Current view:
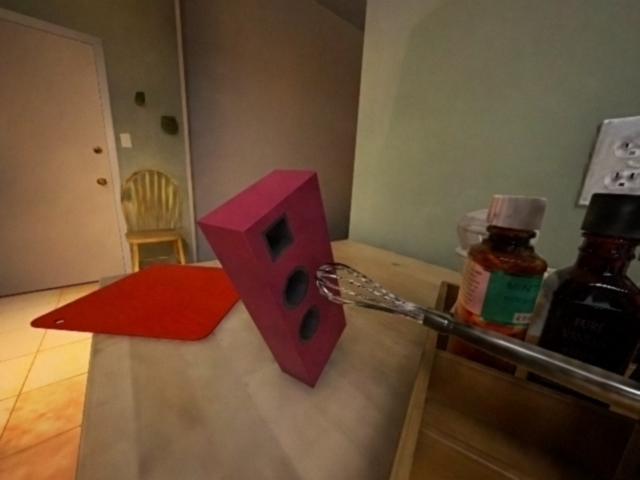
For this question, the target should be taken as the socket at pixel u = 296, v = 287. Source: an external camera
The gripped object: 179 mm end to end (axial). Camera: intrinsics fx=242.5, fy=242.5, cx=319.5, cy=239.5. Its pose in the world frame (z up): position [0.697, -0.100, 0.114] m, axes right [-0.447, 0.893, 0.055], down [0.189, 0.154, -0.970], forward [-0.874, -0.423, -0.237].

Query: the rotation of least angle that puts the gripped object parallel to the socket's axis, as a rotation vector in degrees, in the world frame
[3, 0, 4]
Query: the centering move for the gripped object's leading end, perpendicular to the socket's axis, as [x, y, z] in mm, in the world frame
[-3.0, 0.2, -13.3]
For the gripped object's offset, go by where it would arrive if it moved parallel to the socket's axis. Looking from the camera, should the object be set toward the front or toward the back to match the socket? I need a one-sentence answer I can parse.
It should be set toward the back.
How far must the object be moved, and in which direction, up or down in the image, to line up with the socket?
10.4 mm down
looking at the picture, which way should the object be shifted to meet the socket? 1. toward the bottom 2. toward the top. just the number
1
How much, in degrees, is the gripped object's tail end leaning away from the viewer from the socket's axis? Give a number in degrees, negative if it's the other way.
-2
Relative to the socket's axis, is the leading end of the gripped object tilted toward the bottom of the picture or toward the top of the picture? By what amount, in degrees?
up, 5 deg
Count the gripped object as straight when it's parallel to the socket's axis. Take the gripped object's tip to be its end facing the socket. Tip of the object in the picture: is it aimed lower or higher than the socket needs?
higher
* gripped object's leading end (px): (317, 274)
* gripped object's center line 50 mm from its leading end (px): (412, 311)
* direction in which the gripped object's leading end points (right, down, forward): [-0.81, -0.24, 0.53]
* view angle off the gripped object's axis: 60 deg
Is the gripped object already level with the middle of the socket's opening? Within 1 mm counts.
no
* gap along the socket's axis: 15.7 mm
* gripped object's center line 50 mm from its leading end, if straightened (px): (415, 302)
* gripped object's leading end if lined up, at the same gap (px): (319, 295)
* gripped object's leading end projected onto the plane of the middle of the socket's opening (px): (294, 267)
